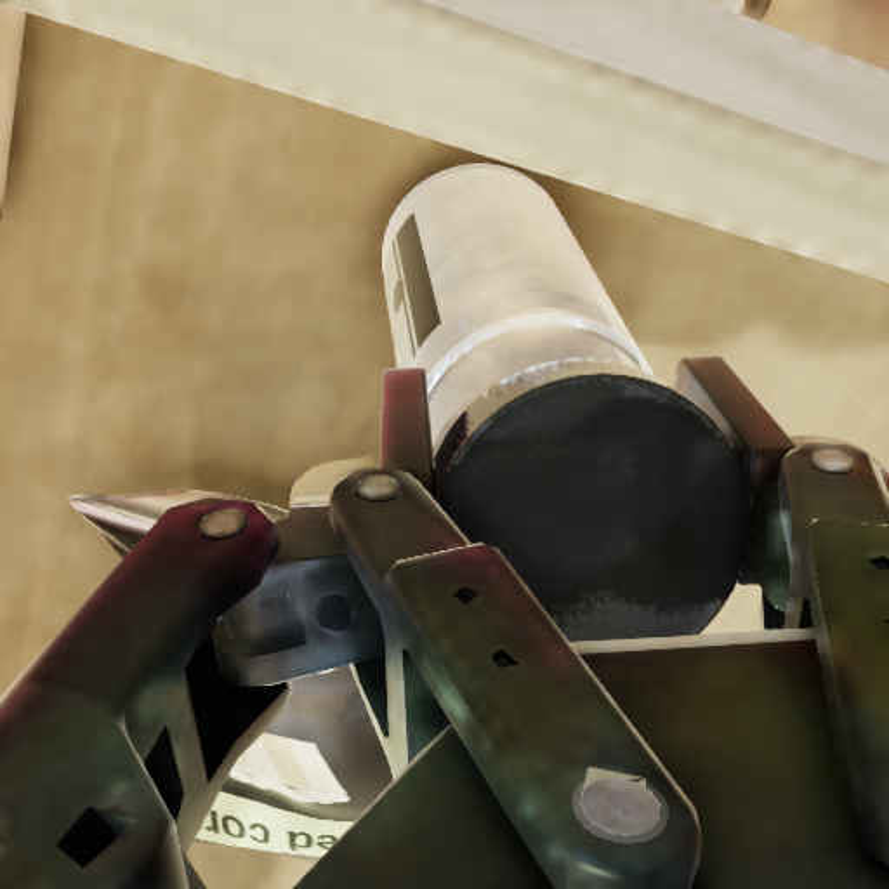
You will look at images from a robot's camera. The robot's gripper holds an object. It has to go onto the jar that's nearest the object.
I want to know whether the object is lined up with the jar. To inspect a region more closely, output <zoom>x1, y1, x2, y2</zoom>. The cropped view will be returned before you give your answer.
<zoom>260, 240, 790, 770</zoom>
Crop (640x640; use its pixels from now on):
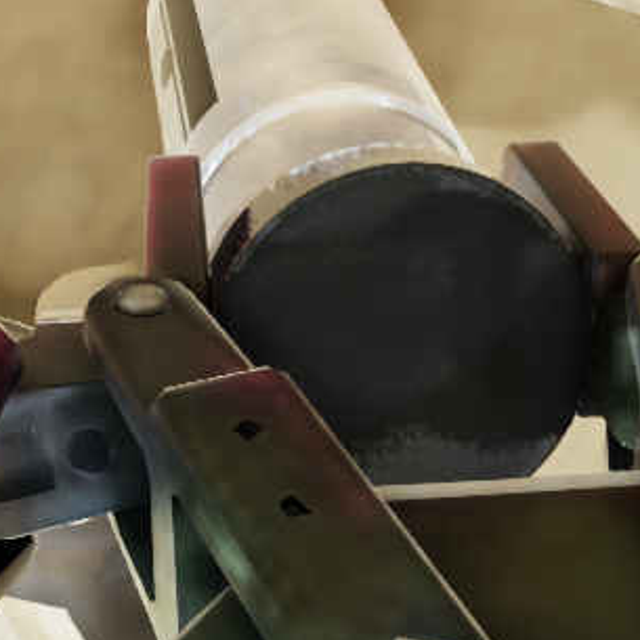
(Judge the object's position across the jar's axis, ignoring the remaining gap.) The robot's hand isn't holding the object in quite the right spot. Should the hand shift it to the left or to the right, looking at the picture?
It should shift it to the left.
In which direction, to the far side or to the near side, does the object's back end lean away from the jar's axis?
near side
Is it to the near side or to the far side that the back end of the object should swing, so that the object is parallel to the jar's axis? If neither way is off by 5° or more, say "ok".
far side
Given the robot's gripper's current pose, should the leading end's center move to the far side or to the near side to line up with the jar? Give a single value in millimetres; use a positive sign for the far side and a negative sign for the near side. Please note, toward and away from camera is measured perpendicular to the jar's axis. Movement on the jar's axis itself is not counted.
1
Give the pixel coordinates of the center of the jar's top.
(351,283)
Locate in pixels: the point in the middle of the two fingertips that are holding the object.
(344,207)
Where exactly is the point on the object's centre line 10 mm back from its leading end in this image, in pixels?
(398,350)
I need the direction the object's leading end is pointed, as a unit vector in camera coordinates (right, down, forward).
[-0.09, -0.26, 0.96]
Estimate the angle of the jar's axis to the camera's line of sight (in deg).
37
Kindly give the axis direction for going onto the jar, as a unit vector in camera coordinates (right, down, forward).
[-0.10, -0.55, 0.83]
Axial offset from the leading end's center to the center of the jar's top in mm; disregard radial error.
10 mm
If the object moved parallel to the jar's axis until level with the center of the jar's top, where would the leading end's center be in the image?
(363,275)
